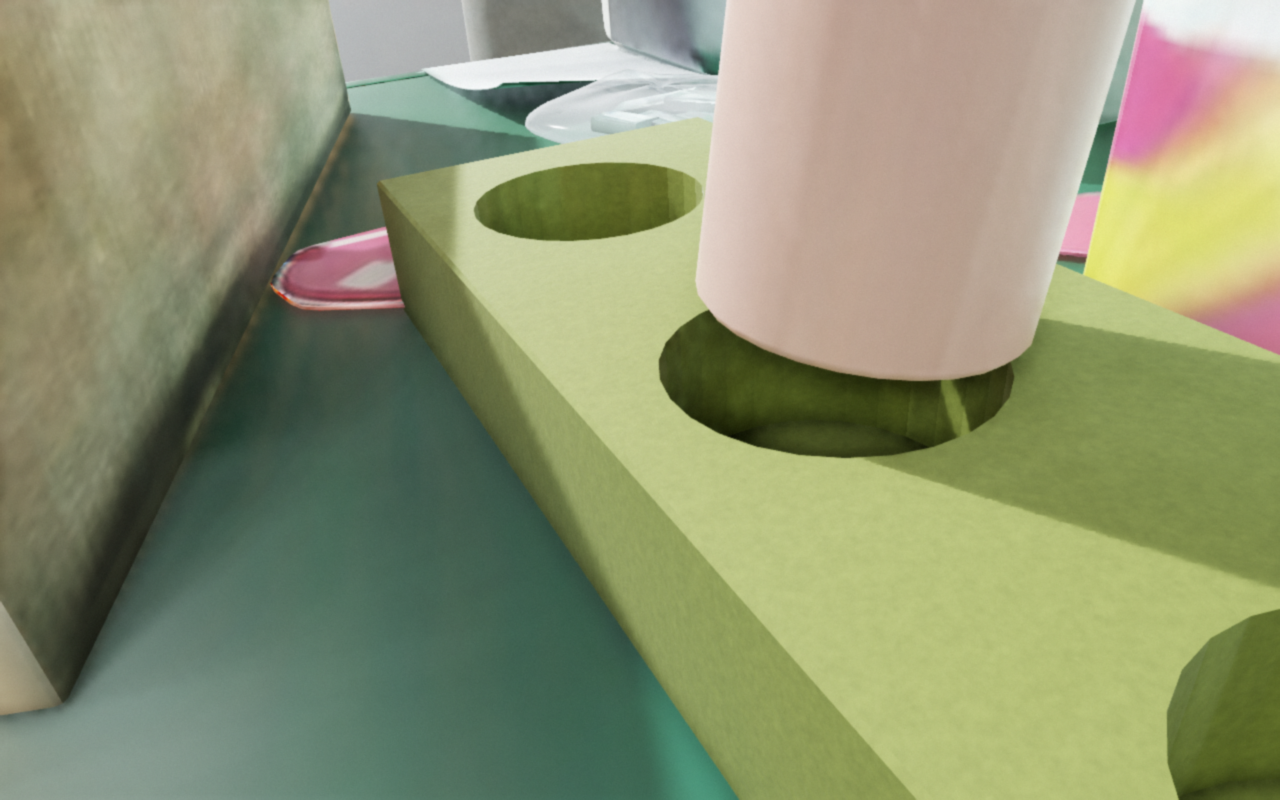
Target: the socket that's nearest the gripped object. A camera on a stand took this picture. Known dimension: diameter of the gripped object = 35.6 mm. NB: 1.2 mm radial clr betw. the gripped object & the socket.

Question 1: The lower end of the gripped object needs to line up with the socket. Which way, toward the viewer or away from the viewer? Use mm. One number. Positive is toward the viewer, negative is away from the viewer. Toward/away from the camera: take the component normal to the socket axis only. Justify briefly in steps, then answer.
Bottom at (858, 309), socket at (830, 359)
Gap along the axis ≈ 5.3 mm
Pushed straight in, it lands at (855, 352)
Its miss has a component of 7.7 px away from the viewer
Scale that way ≈ 4.32 px/mm
Offset = 7.7 / 4.32 = 1.8 mm
Answer: +1.8
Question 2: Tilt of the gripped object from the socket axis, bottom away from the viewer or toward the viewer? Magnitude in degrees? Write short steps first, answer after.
If it were straight, the gripped object would be seen about 64° from end-on
It's seen about 69° from end-on
Its rear end leans 69 - 64 = 5° away from the viewer, so its bottom points toward the viewer
Answer: toward, 5 deg
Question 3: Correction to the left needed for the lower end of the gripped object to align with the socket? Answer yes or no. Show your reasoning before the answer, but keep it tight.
Bottom at (858, 309), socket at (830, 359)
Gap along the axis ≈ 5.3 mm
Pushed straight in, it lands at (855, 352)
Its miss has a component of 24.9 px to the right
Scale that way ≈ 9.21 px/mm
Offset = 24.9 / 9.21 = 2.7 mm
Answer: yes
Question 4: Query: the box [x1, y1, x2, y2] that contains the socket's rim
[659, 287, 1011, 456]
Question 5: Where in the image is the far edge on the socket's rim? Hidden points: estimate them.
(835, 287)
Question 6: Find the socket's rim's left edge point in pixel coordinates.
(661, 351)
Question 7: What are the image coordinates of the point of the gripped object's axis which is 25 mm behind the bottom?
(907, 68)
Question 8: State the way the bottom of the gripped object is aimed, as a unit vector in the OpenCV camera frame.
[-0.08, 0.88, 0.47]
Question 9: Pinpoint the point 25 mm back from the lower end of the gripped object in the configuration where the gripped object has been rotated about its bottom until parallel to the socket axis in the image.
(873, 71)
